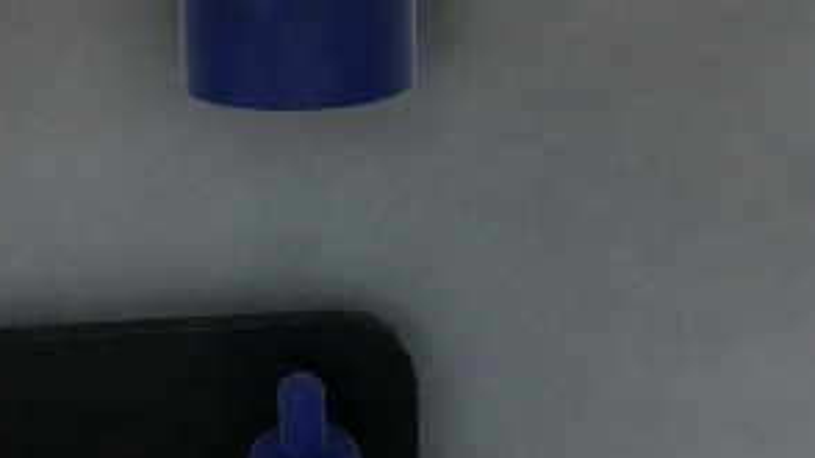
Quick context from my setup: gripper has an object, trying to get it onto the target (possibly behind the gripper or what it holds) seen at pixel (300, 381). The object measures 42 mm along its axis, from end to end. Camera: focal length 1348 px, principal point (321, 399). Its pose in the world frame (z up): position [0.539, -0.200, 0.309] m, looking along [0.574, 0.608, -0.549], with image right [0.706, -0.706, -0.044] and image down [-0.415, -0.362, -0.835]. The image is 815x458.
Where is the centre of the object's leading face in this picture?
(300, 79)
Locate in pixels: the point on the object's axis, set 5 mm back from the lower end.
(298, 17)
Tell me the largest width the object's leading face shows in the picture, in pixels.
232 px
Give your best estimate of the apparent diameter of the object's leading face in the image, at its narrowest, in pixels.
58 px
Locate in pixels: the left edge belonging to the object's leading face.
(183, 83)
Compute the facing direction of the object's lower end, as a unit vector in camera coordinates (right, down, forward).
[0.03, 0.89, 0.46]
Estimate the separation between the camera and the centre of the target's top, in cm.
12.9 cm
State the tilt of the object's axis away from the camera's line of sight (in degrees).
76 deg
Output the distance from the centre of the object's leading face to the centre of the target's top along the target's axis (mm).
30.7 mm
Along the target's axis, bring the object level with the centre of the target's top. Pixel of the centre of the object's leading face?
(317, 394)
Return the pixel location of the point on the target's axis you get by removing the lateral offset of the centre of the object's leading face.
(281, 70)
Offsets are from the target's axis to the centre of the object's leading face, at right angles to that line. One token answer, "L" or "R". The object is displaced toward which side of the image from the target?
R
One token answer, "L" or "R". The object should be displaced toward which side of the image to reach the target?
L
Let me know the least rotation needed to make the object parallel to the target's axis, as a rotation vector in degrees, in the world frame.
[3, -5, 0]
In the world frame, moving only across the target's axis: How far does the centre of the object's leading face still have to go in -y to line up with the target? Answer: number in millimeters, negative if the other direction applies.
-2.8
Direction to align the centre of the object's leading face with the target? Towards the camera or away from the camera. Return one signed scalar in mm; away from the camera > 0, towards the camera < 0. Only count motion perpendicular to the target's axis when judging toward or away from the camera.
2.4
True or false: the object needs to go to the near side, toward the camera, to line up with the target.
False
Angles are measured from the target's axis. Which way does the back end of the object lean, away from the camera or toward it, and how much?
Away from the camera, 6 degrees.
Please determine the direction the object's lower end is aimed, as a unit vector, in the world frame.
[-0.09, -0.06, -0.99]
